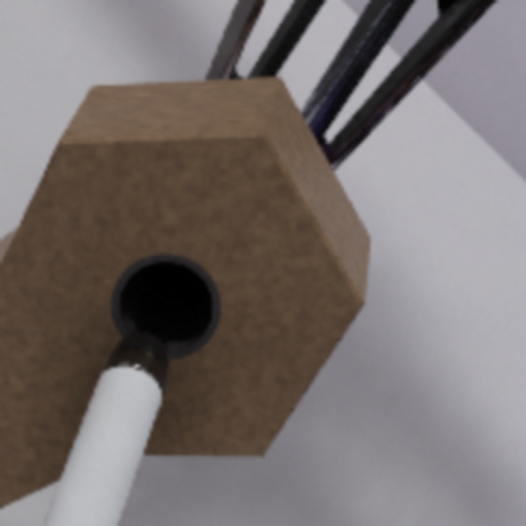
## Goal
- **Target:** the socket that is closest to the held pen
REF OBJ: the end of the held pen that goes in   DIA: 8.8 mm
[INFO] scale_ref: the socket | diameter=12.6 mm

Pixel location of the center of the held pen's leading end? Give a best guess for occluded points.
[147, 342]
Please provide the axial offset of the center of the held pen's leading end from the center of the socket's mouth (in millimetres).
5.0
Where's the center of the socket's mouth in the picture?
[165, 307]
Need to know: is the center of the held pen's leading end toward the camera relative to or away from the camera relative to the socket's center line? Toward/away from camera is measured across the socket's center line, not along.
away
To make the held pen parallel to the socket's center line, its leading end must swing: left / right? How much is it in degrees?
0.8 degrees left
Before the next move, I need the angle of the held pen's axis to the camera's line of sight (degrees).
45.8
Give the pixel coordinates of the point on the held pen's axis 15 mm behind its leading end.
[117, 423]
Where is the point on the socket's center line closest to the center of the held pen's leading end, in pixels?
[160, 323]
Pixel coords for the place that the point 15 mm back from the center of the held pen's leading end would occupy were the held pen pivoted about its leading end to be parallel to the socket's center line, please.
[130, 392]
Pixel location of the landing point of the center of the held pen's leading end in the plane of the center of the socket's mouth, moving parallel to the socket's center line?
[153, 326]
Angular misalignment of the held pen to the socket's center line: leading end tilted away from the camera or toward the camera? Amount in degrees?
20.6 degrees toward
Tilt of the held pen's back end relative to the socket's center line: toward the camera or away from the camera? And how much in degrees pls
20.6 degrees away
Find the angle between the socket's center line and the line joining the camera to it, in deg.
23.8
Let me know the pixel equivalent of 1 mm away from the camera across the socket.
7.1
